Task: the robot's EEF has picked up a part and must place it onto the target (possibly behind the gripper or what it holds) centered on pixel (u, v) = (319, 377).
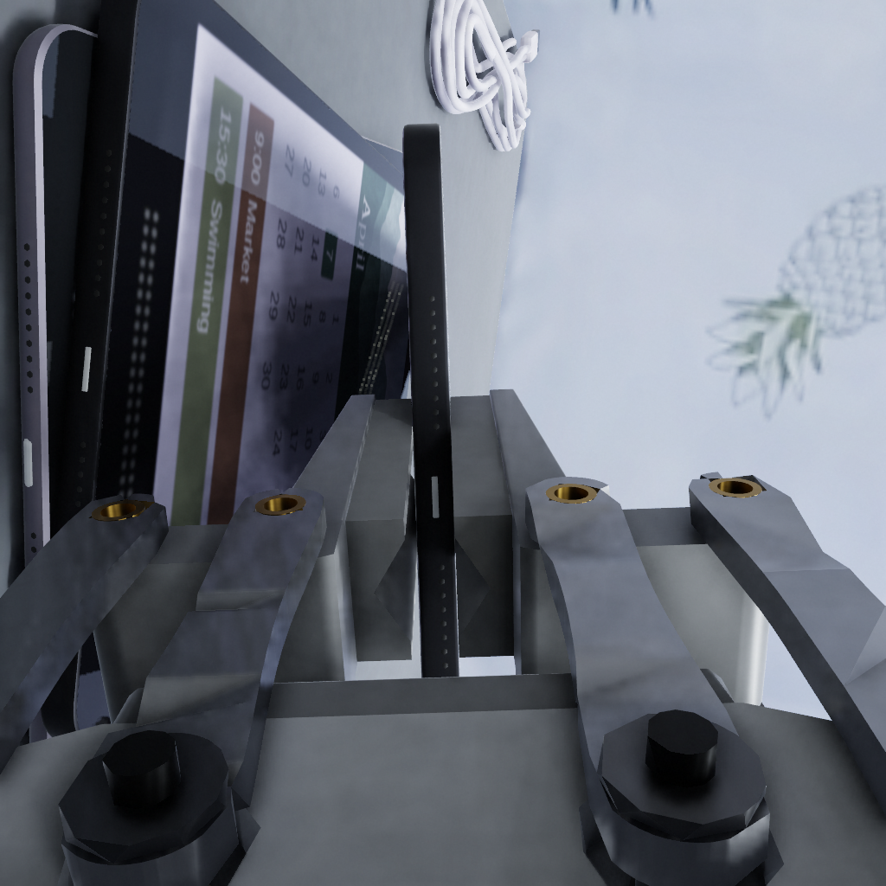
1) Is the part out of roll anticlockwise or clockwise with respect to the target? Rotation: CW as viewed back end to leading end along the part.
Clockwise

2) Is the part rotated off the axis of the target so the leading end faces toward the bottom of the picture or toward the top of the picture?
Down

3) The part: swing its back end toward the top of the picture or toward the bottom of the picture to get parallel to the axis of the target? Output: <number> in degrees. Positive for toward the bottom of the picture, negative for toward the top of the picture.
10

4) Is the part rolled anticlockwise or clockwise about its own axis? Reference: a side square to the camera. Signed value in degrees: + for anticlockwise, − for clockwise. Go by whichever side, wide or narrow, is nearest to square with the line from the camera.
3

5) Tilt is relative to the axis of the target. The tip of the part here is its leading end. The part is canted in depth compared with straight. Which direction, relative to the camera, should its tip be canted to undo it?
Away from the camera

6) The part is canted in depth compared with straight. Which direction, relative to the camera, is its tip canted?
Toward the camera

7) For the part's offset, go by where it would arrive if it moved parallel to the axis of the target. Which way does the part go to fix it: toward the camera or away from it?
Toward the camera, 19.3 mm.

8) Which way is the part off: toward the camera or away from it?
Away from the camera, 19.3 mm.

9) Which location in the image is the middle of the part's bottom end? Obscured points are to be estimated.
[428, 468]

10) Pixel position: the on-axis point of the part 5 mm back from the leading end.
[446, 467]

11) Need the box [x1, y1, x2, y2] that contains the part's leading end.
[399, 103, 441, 884]

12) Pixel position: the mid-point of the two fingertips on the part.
[434, 453]

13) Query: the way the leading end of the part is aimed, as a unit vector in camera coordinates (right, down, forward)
[-1.00, 0.04, 0.01]

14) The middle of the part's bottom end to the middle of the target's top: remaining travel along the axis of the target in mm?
28.8 mm

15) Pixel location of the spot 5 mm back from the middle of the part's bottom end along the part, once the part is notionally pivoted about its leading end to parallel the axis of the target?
[446, 471]

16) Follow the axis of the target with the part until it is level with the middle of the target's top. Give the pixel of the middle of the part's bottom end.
[332, 453]

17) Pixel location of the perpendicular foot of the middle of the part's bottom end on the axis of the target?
[423, 391]
